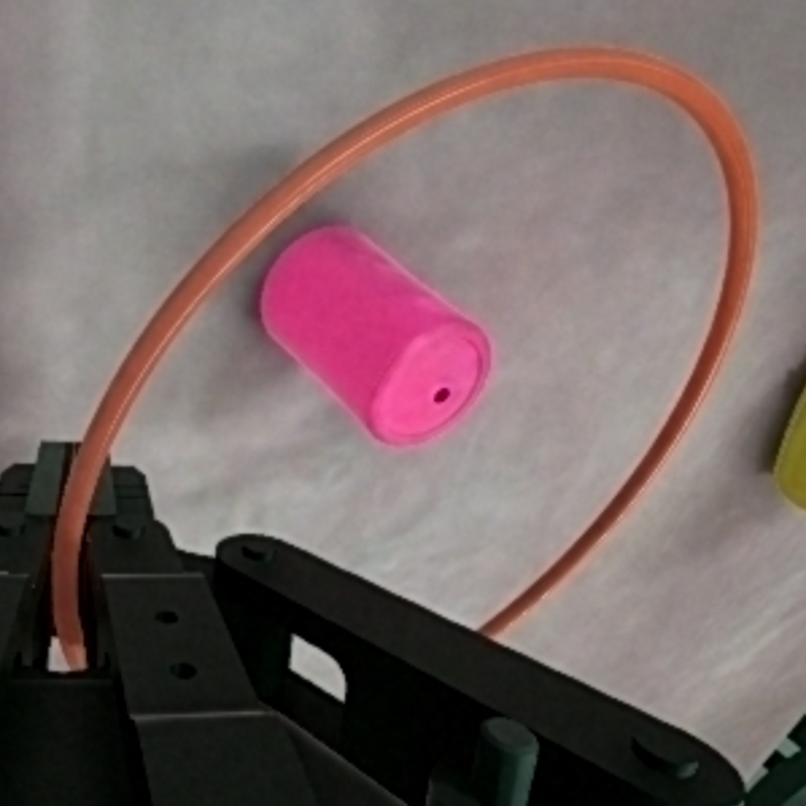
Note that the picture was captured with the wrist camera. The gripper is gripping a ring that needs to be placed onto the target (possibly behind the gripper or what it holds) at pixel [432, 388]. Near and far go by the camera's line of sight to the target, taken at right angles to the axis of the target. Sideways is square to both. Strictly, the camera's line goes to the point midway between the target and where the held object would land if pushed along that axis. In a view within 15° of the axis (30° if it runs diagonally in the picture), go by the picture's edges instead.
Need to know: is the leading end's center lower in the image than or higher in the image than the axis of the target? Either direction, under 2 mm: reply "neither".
Lower
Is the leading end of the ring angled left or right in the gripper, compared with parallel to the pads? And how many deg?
Can't tell exactly from this view: probably between 31° left and 0°. I'd look again from closer, or from another side.
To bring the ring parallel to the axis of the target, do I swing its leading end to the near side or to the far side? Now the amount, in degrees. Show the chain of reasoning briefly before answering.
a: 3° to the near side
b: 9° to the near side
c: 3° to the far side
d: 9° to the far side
If it were straight, the ring would be seen about 56° from end-on
It's seen about 59° from end-on
Its back end leans 59 - 56 = 3° to the far side, so its leading end points to the near side
Final answer: c
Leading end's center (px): (421, 471)
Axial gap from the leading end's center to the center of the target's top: 9.5 mm
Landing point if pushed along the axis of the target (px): (388, 442)
